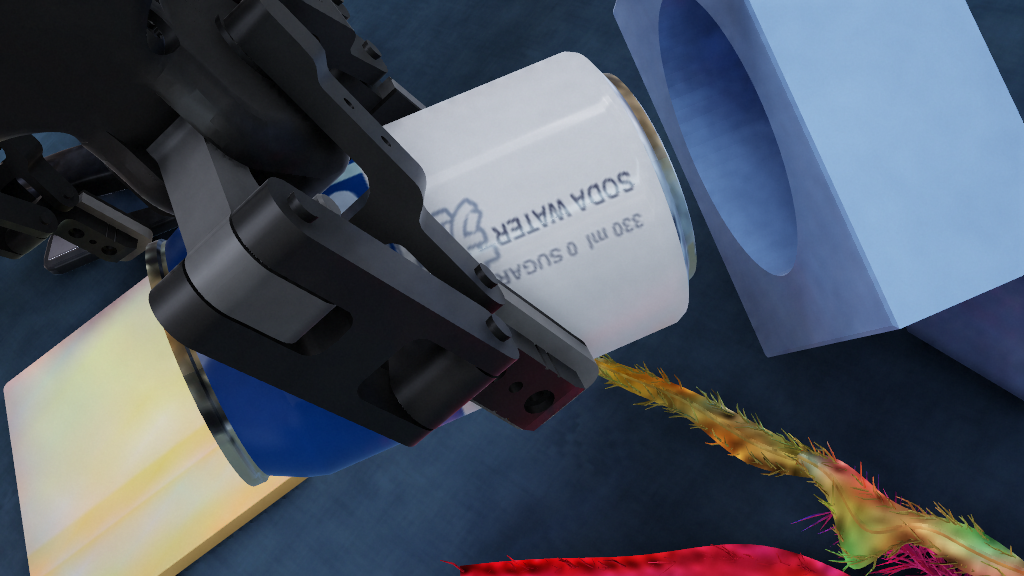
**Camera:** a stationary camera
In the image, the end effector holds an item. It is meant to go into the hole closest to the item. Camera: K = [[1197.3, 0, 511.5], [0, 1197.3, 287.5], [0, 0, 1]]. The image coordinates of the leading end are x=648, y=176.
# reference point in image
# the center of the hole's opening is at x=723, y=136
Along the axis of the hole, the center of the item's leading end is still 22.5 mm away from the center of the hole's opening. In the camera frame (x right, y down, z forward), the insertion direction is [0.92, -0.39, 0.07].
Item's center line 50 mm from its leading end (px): x=445, y=262
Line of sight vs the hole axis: 74°
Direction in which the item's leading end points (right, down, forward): [0.91, -0.39, 0.10]
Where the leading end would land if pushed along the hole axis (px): x=737, y=138
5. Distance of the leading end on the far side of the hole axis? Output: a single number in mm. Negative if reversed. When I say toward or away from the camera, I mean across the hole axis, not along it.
-10.3
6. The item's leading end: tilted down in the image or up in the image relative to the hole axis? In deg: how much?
0°
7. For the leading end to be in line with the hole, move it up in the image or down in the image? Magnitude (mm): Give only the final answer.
Up, 1.8 mm
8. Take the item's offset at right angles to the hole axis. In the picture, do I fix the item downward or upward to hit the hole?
Fix it upward in the picture.
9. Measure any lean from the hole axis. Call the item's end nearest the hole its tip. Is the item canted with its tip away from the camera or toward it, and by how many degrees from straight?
Tip away from the camera, 2°
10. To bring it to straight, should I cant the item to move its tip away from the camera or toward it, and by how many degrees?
Tip toward the camera, 2°
